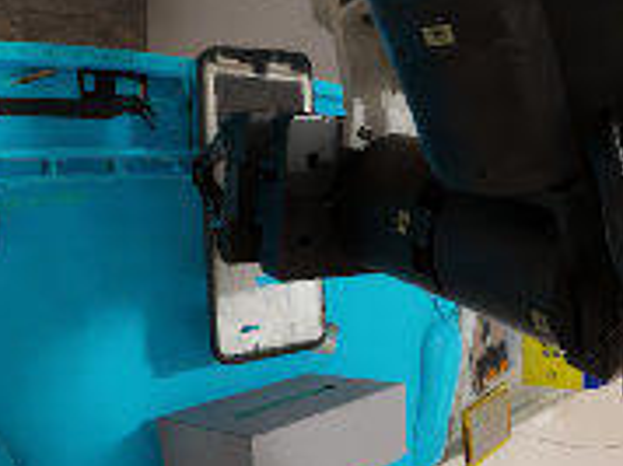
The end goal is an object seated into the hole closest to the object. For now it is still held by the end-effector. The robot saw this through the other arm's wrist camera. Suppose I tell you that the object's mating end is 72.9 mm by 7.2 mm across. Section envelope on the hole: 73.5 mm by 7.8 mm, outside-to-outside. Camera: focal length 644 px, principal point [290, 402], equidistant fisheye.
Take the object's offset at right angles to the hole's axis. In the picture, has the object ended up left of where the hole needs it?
Yes

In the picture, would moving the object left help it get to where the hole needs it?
No
